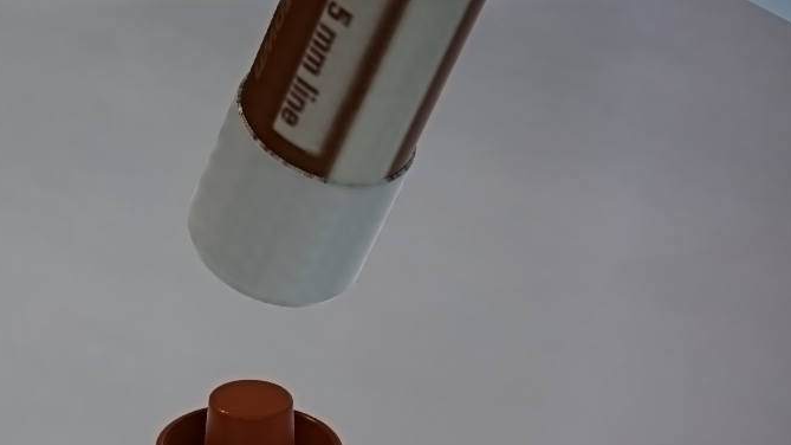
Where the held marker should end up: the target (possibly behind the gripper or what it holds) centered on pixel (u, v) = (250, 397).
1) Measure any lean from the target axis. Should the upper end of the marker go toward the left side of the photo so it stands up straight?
Yes

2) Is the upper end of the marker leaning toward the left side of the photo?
No

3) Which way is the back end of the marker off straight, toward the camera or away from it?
Toward the camera, by 18°.

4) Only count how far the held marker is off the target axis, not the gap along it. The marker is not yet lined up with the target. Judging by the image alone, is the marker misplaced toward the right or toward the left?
Toward the right

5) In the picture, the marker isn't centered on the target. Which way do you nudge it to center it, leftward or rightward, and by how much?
Leftward, 1.5 mm

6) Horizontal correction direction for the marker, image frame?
left

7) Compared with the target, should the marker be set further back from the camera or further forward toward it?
Further back

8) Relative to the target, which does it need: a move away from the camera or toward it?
away

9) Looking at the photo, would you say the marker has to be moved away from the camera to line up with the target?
Yes
